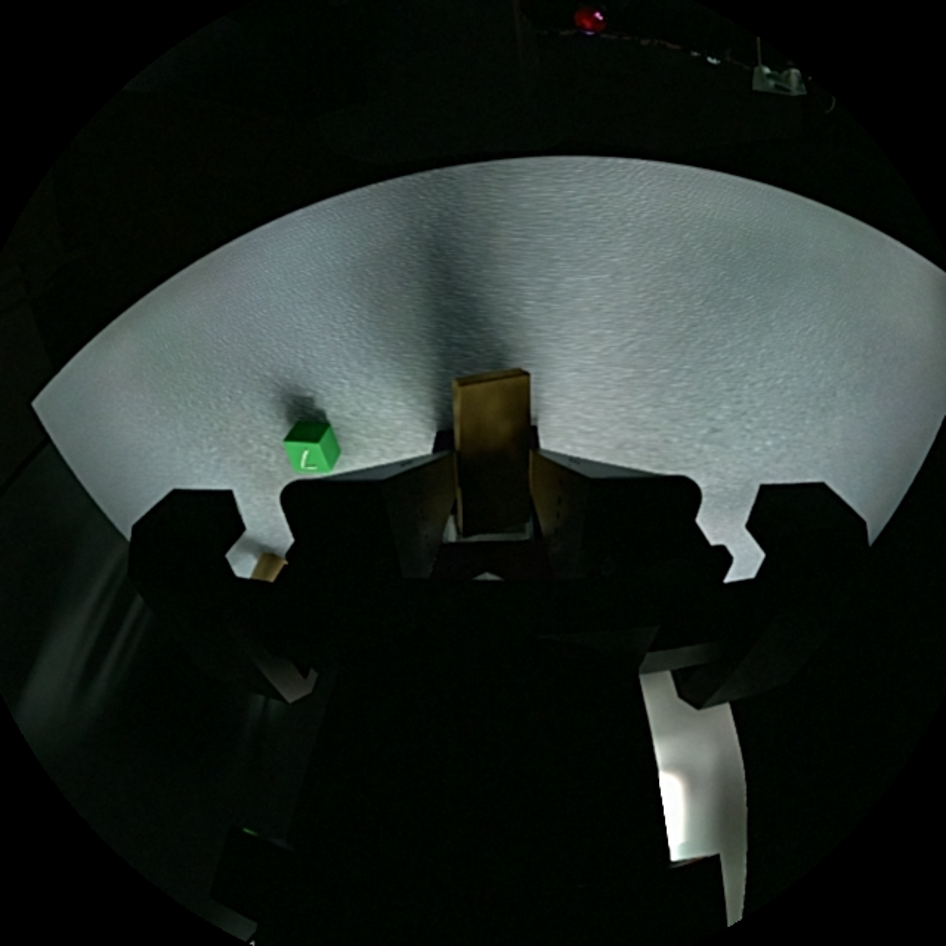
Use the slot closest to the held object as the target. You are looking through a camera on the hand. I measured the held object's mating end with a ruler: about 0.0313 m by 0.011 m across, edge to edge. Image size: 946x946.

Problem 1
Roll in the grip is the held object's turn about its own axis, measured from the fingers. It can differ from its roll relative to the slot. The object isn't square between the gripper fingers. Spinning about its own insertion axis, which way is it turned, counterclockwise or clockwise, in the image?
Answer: counterclockwise
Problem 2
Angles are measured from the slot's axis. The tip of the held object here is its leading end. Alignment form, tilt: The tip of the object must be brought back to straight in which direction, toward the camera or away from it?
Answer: The tip must be brought back 12° away from the camera.
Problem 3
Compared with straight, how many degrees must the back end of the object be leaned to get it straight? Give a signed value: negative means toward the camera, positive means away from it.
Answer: -12°
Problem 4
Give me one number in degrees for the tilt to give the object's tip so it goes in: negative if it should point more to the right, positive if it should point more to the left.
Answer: -2°
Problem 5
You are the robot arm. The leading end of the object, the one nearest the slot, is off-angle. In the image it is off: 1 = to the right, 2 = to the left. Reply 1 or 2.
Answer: 2
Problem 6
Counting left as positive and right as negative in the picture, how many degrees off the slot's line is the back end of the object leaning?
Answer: -2°
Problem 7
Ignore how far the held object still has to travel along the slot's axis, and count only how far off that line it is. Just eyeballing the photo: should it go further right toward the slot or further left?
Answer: It should go further left.
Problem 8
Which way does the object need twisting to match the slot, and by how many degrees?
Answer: Clockwise, 20°
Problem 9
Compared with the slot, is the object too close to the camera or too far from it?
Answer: Too close
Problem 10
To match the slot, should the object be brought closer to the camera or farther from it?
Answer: Farther
